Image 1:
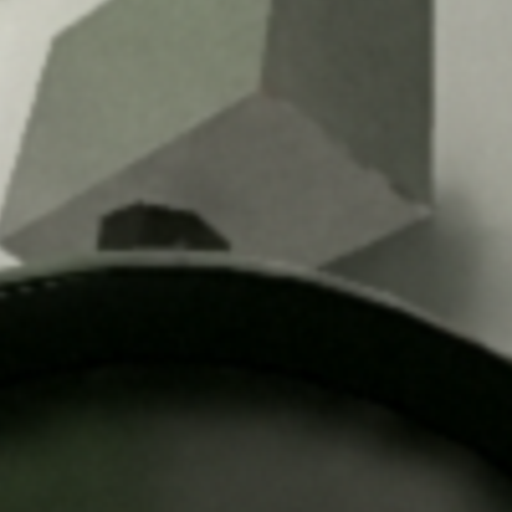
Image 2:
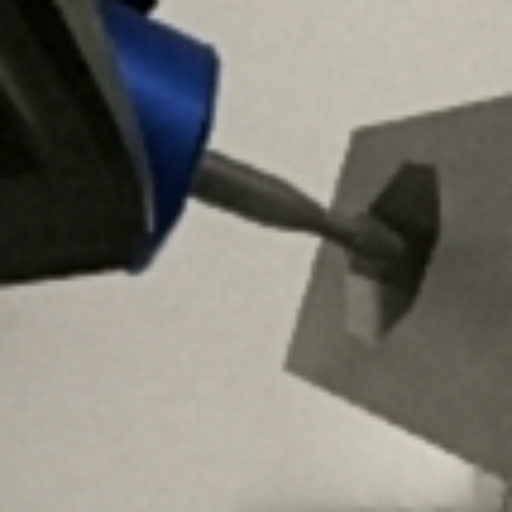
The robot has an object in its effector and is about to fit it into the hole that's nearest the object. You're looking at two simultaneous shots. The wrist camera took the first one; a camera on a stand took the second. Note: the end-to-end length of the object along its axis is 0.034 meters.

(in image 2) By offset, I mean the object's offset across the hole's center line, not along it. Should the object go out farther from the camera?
Yes
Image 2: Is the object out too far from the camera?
No
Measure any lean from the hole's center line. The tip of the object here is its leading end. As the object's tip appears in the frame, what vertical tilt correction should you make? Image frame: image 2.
Tip tilted up
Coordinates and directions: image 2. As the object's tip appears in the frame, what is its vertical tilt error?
Tip tilted down
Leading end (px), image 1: [184, 242]
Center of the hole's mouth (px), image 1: [162, 246]
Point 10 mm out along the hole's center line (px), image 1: [148, 322]
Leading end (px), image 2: [400, 253]
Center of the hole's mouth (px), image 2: [389, 252]
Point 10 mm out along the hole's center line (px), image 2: [286, 216]
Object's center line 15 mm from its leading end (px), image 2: [234, 187]
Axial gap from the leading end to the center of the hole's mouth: 0.9 mm
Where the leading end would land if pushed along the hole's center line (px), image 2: [409, 256]
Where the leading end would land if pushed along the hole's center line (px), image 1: [185, 235]
